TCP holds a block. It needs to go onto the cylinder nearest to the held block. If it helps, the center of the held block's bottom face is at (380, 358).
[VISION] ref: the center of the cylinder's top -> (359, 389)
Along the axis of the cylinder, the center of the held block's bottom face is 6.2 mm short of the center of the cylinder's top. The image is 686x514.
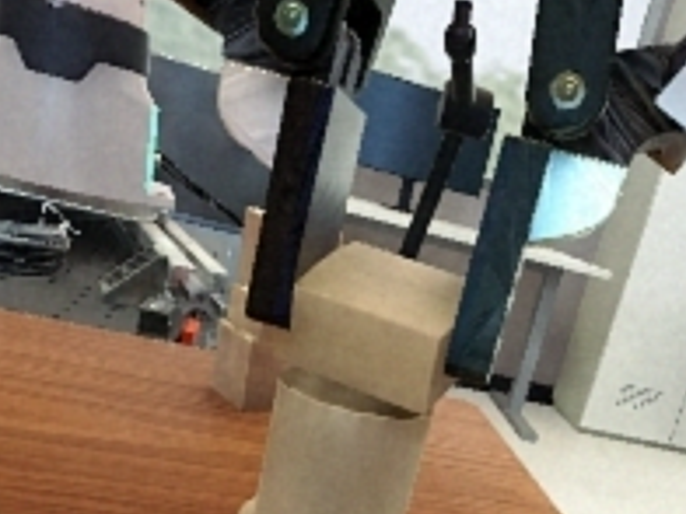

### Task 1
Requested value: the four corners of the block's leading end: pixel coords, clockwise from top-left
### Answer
(266, 358), (345, 309), (481, 358), (424, 417)
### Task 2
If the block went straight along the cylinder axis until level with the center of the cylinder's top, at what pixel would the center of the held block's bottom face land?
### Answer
(373, 390)
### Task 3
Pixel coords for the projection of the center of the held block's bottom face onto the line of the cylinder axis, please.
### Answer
(366, 357)
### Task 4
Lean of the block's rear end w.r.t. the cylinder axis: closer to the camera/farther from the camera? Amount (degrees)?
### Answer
closer, 14°
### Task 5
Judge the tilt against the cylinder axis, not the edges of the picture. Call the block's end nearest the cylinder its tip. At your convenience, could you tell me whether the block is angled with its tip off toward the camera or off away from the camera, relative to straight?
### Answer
Away
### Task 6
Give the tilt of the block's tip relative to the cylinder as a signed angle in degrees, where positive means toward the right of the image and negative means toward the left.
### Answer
+3°
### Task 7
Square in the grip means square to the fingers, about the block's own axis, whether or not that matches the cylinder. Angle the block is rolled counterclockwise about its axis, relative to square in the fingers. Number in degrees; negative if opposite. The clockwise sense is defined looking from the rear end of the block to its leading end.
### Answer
-10
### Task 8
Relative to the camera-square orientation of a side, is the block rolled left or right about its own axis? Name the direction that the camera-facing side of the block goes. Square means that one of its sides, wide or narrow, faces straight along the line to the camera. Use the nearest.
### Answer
left
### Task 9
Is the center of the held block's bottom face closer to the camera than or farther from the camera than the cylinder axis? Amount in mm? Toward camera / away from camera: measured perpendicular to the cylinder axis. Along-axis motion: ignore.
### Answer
Can't tell exactly from this view: somewhere between 4.0 mm closer and 7.0 mm farther. I'd look again from closer, or from another side.
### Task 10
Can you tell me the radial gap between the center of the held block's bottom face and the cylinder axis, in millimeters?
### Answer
3.3 mm
